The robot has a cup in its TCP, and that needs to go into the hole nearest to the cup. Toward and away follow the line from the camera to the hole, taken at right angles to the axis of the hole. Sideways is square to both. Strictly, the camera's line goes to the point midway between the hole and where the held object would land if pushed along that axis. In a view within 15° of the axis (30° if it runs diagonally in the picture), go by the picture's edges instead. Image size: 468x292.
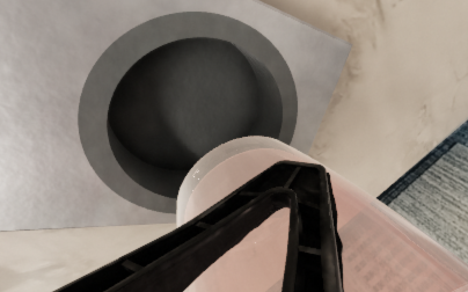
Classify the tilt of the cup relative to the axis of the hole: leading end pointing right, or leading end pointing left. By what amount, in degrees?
Right, 1°

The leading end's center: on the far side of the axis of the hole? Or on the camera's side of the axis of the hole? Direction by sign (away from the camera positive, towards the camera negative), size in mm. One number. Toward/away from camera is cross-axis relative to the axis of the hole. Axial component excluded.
33.3

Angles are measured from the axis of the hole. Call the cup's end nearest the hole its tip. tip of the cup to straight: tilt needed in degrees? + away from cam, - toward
+2°

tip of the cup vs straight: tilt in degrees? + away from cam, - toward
-2°

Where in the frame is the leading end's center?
(242, 191)

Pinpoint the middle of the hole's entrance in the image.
(207, 128)

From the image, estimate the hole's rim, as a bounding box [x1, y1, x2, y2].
[107, 37, 282, 199]

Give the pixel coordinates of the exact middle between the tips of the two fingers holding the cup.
(323, 253)

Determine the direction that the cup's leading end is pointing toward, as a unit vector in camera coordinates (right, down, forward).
[-0.49, -0.51, 0.71]

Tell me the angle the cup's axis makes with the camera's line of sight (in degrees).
44°

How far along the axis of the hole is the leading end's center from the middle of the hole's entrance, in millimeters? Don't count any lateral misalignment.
8.7 mm

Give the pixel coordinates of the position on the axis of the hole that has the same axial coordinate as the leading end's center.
(213, 137)

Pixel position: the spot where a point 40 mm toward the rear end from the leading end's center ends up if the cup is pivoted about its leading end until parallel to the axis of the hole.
(282, 249)

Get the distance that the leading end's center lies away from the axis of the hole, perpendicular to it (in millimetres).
33.4 mm
